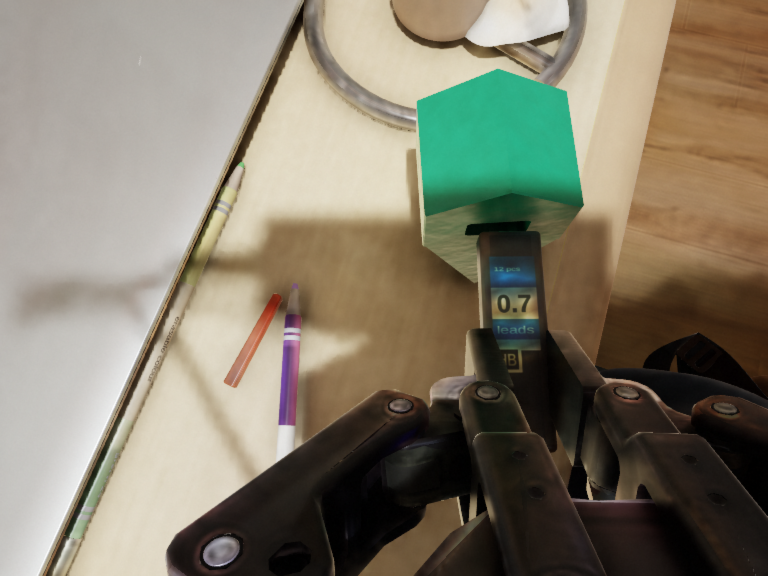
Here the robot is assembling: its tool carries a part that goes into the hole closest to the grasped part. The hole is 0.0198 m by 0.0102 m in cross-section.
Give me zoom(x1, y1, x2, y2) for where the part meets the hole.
zoom(430, 160, 680, 410)
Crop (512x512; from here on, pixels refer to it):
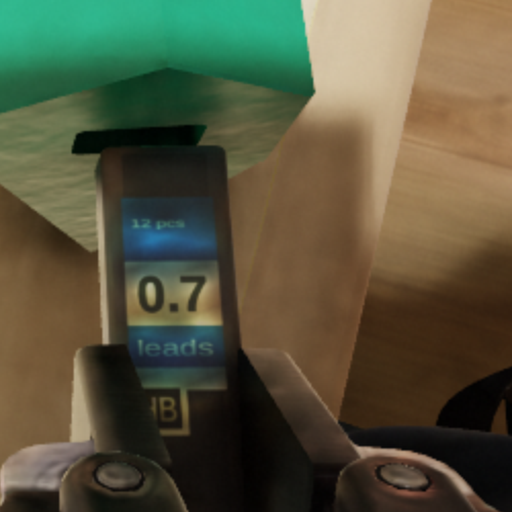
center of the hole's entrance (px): (137, 140)
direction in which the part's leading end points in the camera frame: [0.00, -0.96, 0.27]
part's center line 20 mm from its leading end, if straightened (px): (172, 280)
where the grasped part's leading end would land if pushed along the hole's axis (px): (157, 139)
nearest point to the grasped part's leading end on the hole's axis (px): (139, 155)
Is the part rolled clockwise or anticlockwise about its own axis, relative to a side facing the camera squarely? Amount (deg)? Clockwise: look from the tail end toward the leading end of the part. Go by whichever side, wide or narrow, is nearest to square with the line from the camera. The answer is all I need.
11° clockwise
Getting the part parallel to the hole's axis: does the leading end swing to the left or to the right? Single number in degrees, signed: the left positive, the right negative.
2
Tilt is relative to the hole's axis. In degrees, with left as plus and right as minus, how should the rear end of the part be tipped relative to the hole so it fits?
-2°
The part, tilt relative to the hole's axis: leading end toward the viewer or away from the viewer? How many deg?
1° away
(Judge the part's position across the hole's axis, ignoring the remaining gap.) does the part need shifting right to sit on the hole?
no
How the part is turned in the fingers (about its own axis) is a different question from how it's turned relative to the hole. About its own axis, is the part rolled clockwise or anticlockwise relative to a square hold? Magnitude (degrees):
0°
